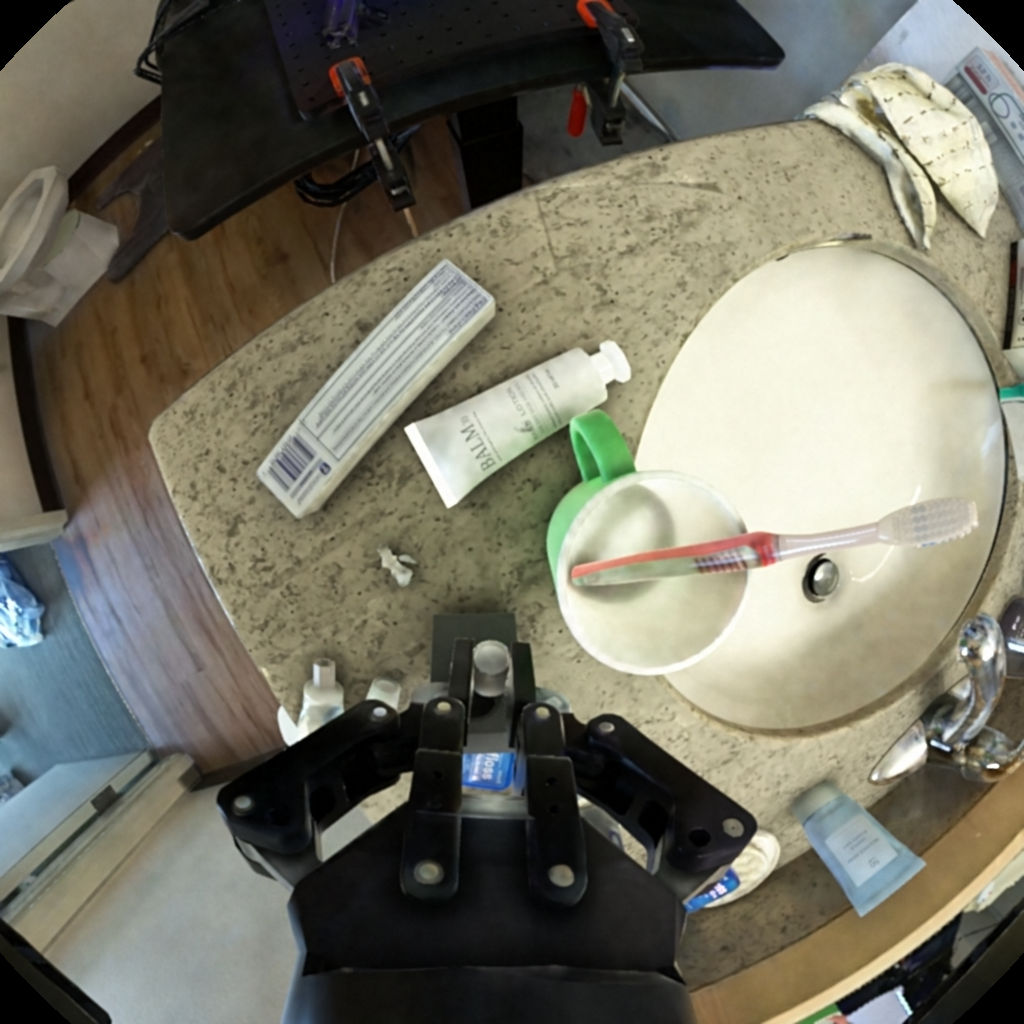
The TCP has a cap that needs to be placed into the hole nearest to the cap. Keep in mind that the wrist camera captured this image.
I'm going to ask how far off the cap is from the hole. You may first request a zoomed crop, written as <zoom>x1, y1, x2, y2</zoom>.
<zoom>420, 610, 580, 770</zoom>
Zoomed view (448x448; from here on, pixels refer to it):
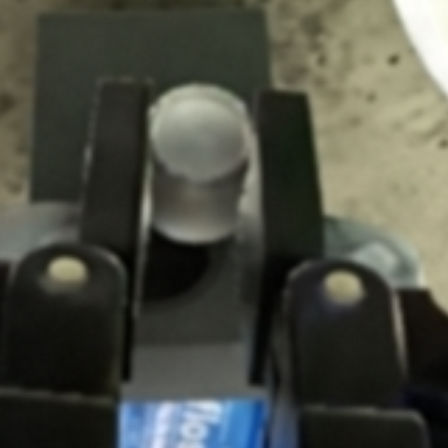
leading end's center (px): (195, 188)
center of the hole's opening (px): (146, 244)
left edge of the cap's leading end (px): (133, 188)
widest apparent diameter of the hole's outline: 133 px
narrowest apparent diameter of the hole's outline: 113 px
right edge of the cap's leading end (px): (257, 186)
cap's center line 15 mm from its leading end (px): (200, 142)
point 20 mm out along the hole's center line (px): (141, 176)
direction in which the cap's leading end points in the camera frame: [-0.09, 0.69, 0.72]
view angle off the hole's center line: 29°
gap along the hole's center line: 18.6 mm
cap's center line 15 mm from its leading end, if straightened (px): (194, 129)
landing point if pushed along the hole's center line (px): (196, 250)
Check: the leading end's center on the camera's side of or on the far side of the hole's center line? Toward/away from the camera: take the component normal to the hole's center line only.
camera's side
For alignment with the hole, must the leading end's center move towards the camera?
no
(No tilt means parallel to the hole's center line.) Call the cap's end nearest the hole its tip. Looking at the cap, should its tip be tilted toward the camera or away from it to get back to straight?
toward
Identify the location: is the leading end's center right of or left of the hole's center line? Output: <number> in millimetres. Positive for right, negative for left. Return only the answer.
7.4
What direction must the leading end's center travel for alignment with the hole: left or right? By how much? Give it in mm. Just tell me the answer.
left, 7.4 mm
